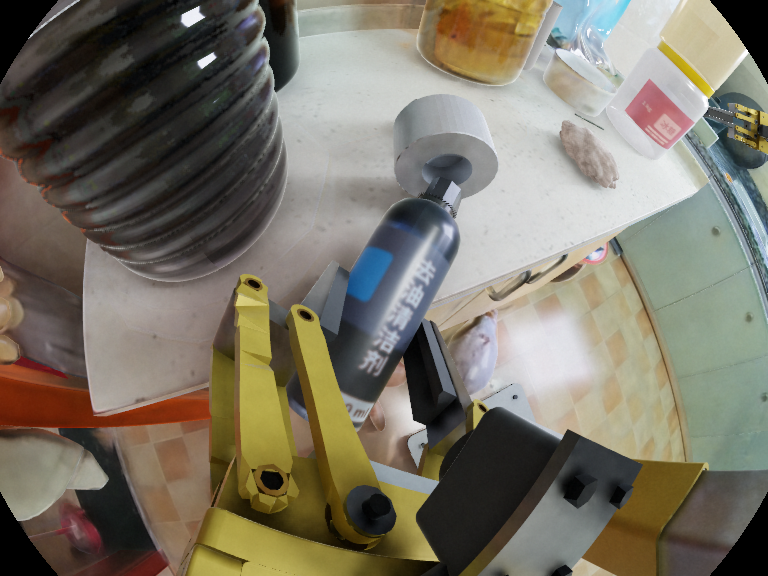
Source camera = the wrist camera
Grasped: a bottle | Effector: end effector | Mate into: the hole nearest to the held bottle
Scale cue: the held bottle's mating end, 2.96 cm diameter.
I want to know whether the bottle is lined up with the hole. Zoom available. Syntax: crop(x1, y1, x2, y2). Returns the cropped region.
crop(340, 120, 620, 400)
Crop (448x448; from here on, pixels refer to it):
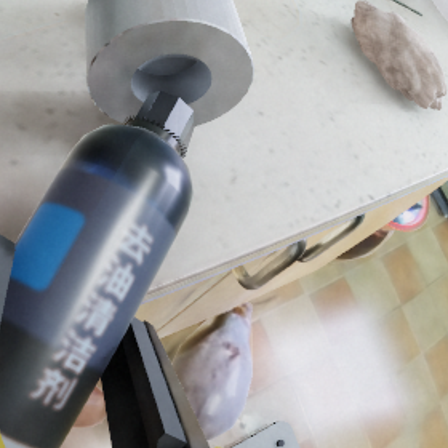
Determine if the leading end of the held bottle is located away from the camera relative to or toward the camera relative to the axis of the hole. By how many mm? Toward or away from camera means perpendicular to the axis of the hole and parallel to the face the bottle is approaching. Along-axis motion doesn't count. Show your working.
Leading end at [171, 108], hole at [171, 82]
Gap along the axis ≈ 5.8 mm
Pushed straight in, it lands at [169, 97]
Its miss has a component of 14.6 px away from the camera
Scale that way ≈ 1.61 px/mm
Offset = 14.6 / 1.61 = 9.1 mm
So: Away, 9.1 mm
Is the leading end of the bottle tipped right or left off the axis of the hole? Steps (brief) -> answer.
Leading end at [171, 108]
50 mm back along its center line: [112, 211]
If it were straight, that would be at [186, 220]
The difference has a component of 73.0 px left
At about 2.78 px/mm, that's 73.0 / 2.78 = 26.3 mm
Its back end leans asin(26.3 / 50) = 32° that way, so its leading end points right
So: Right
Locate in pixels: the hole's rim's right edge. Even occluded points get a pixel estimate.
[212, 77]
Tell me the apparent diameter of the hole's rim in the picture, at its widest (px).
81 px
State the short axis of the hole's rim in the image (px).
53 px
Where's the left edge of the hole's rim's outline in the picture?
[131, 88]
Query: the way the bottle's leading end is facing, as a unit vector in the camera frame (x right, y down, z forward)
[0.49, -0.86, 0.14]
